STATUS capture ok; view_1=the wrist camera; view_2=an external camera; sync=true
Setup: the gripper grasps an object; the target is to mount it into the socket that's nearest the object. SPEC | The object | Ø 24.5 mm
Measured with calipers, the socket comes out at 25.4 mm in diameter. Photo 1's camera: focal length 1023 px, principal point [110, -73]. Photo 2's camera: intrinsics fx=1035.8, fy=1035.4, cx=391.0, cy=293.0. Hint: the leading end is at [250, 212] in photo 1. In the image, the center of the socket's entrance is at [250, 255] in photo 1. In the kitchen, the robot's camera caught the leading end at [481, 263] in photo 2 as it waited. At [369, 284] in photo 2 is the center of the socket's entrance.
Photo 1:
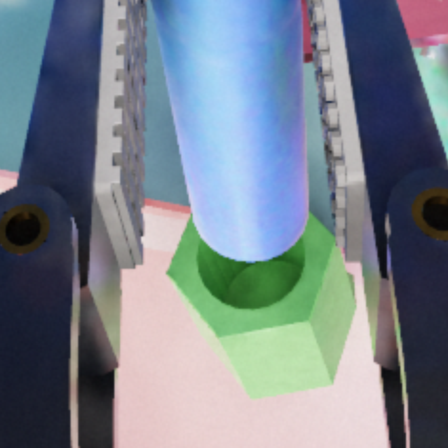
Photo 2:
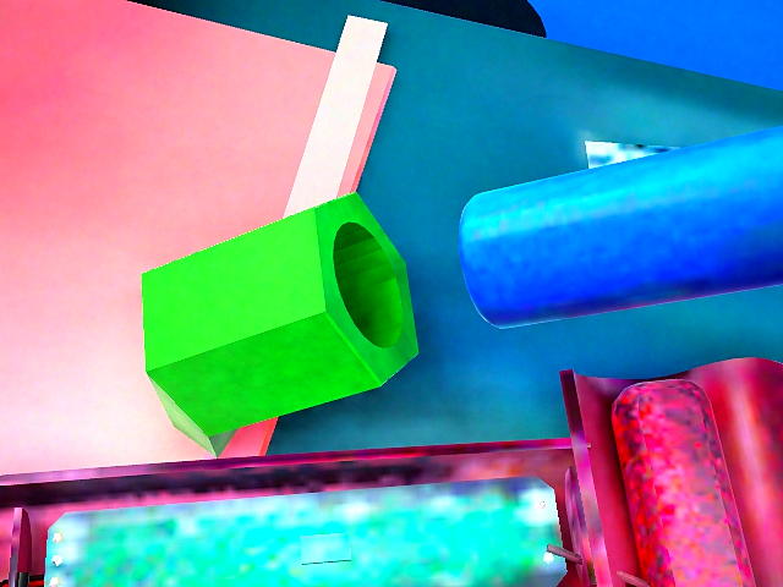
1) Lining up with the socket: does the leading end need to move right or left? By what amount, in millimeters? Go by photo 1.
Left, 3.7 mm
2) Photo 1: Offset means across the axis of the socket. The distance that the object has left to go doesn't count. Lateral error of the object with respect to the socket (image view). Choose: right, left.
Right
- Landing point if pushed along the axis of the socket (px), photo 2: [366, 301]
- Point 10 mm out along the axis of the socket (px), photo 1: [242, 236]
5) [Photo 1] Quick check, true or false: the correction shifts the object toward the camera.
False
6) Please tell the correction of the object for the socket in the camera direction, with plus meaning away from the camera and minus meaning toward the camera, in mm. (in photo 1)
+2.9 mm
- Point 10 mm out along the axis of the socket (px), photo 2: [414, 269]
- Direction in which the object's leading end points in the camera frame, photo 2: [-0.88, 0.16, 0.44]
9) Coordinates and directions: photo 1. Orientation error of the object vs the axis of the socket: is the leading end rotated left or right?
Left
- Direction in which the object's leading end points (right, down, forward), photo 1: [0.15, 0.70, 0.70]
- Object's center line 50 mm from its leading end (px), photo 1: [234, 73]
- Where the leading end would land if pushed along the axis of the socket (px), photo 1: [269, 260]
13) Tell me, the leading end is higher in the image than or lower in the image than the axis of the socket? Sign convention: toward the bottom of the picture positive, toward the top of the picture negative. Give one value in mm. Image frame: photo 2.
+2.9
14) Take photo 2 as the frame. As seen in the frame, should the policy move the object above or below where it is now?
Above
